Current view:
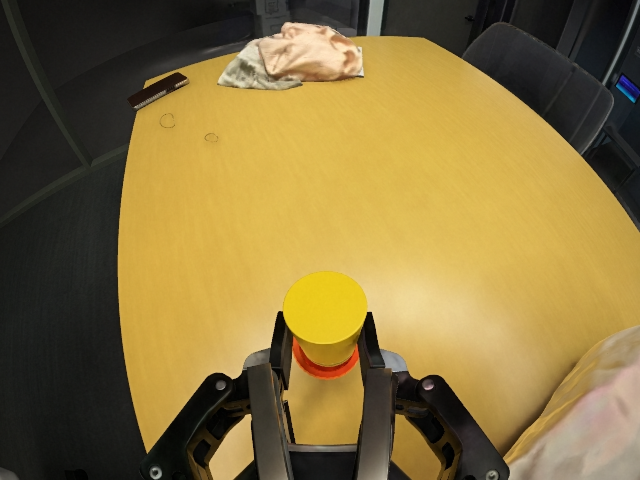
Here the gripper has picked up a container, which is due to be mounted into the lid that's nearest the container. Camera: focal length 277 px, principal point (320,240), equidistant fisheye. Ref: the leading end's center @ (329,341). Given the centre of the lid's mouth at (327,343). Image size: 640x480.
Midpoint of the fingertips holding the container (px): (325,322)
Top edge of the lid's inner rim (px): (327,317)
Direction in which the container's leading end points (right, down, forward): [0.07, 0.68, 0.73]
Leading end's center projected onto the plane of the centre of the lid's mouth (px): (328,346)
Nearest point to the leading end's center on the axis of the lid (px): (328,339)
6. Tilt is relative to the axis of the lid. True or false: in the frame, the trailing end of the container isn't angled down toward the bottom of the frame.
True
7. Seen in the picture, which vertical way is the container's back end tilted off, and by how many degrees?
Up, 11°
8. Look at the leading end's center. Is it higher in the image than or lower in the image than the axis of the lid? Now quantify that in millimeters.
2 mm lower
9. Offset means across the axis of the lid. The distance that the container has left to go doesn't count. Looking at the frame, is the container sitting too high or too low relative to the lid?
Too low
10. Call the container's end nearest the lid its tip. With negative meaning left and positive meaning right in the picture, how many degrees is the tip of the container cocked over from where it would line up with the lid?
5°
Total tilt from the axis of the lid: 12 degrees
